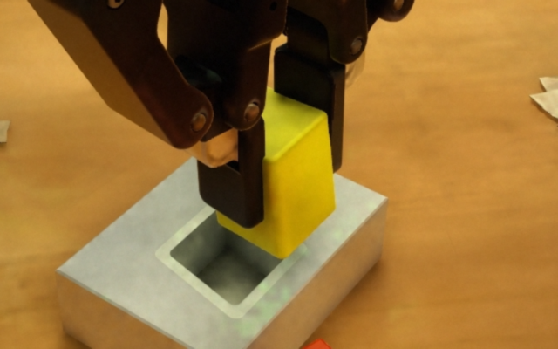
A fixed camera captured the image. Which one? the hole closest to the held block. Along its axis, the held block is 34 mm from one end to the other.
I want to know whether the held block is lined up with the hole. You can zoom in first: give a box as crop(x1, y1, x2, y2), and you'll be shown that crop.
crop(110, 39, 420, 349)
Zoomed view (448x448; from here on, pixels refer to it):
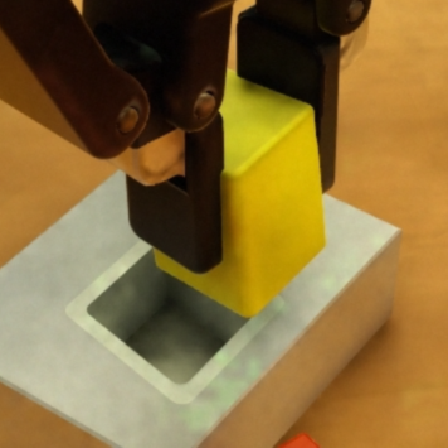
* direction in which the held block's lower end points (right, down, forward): [0.10, 0.82, 0.56]
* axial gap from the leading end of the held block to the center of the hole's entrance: 10.6 mm
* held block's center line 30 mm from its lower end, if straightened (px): [245, 145]
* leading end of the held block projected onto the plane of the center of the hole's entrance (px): [239, 294]
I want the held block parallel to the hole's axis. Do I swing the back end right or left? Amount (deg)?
right, 7.5 deg
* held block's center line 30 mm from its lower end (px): [225, 135]
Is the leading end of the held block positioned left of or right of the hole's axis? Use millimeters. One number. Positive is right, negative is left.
13.6
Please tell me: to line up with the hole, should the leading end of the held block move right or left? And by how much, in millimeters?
left, 13.6 mm
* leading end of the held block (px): [241, 258]
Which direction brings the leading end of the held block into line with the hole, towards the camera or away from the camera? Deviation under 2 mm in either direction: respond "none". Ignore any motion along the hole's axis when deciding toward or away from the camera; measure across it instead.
towards
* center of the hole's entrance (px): [174, 307]
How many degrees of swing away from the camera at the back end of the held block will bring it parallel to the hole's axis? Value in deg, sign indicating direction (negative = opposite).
-7.1
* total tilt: 10.3 deg
